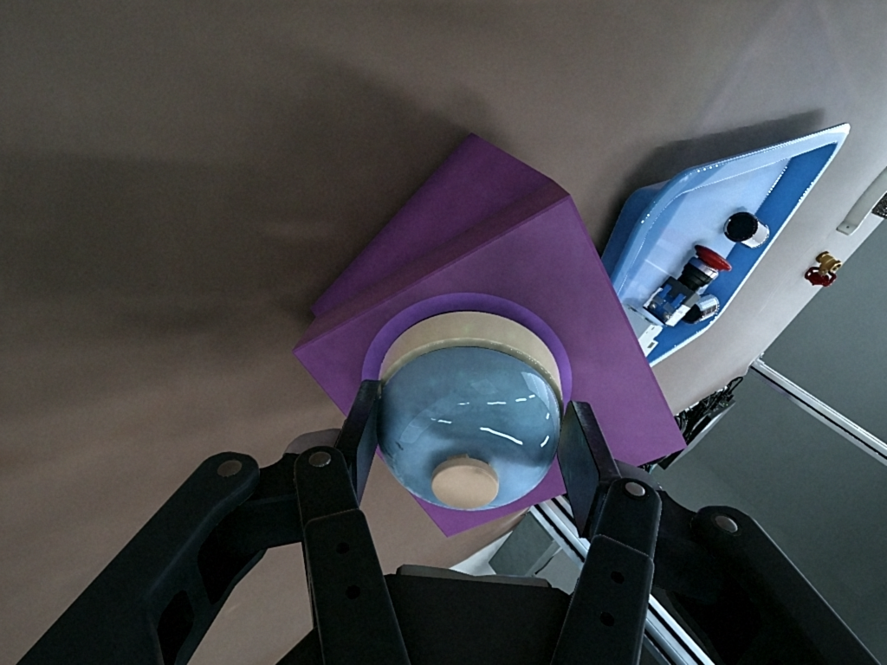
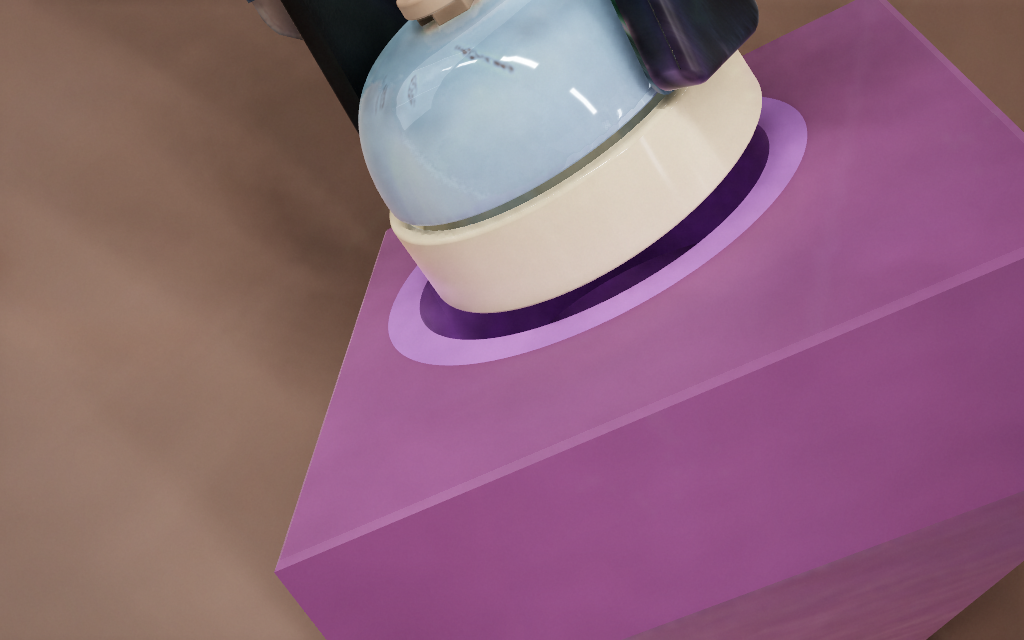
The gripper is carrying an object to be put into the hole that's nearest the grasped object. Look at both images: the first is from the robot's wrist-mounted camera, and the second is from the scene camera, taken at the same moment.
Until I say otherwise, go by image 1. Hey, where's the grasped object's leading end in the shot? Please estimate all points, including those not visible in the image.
x=468, y=387

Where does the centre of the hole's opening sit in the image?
x=465, y=390

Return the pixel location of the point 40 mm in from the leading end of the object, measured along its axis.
x=465, y=474

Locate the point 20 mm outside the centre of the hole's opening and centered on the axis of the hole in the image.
x=465, y=422

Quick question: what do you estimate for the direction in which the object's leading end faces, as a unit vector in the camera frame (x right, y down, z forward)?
[0.07, -0.55, 0.83]

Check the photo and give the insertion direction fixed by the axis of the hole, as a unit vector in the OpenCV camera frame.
[0.05, -0.45, 0.89]

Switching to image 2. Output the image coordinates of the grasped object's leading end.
x=590, y=182

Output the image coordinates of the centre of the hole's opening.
x=586, y=219

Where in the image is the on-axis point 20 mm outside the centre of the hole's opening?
x=534, y=122

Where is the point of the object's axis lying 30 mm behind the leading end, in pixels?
x=497, y=44

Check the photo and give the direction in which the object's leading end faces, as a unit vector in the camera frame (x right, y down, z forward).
[0.54, 0.71, 0.45]

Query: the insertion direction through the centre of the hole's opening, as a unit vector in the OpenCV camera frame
[0.47, 0.79, 0.39]

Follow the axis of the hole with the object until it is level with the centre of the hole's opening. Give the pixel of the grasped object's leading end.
x=602, y=205

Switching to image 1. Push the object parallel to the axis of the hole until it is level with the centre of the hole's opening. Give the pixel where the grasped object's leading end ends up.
x=468, y=380

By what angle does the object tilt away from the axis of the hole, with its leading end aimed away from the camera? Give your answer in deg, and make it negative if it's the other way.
-7

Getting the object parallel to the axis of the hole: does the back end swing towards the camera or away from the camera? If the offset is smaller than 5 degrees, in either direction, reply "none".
Towards

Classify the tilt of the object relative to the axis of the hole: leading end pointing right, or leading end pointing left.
Right

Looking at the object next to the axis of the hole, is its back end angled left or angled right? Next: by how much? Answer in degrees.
Left, 2 degrees

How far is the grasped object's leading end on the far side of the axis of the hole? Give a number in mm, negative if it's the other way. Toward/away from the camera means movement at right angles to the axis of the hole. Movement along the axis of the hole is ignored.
-4.4
